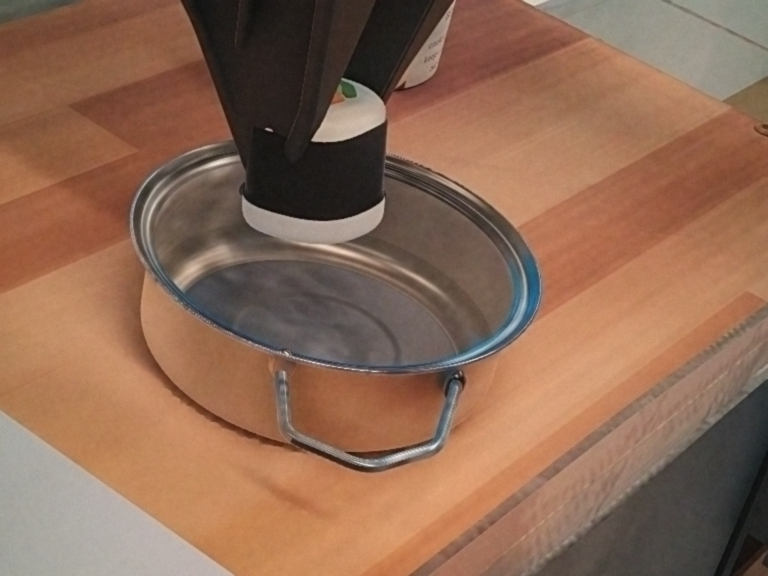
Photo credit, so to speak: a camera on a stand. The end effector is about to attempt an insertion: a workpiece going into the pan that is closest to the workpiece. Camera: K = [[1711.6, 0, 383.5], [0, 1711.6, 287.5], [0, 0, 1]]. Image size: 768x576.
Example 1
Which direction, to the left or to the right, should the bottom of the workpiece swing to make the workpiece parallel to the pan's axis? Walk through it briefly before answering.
Bottom at (313, 215)
20 mm back along its center line: (317, 137)
If it were straight, that would be at (329, 142)
The difference has a component of 13.0 px to the left
At about 4.33 px/mm, that's 13.0 / 4.33 = 3.0 mm
Its tail end leans asin(3.0 / 20) = 9° that way, so its bottom points to the right
So: left

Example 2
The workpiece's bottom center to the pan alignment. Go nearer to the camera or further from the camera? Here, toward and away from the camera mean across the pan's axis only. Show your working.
Bottom at (313, 215), pan at (339, 243)
Gap along the axis ≈ 3.0 mm
Pushed straight in, it lands at (311, 226)
Its miss has a component of 10.7 px further from the camera
Scale that way ≈ 2.22 px/mm
Offset = 10.7 / 2.22 = 4.8 mm
So: nearer

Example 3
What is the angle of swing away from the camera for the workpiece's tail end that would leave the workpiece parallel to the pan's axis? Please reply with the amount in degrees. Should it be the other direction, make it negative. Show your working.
Bottom at (313, 215)
20 mm back along its center line: (317, 137)
If it were straight, that would be at (329, 142)
The difference has a component of 3.9 px further from the camera
At about 2.08 px/mm, that's 3.9 / 2.08 = 1.9 mm
Its tail end leans asin(1.9 / 20) = 5° that way, so its bottom points nearer to the camera
So: -5
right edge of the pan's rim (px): (537, 287)
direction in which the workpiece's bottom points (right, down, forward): [-0.06, 0.88, 0.46]
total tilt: 10°
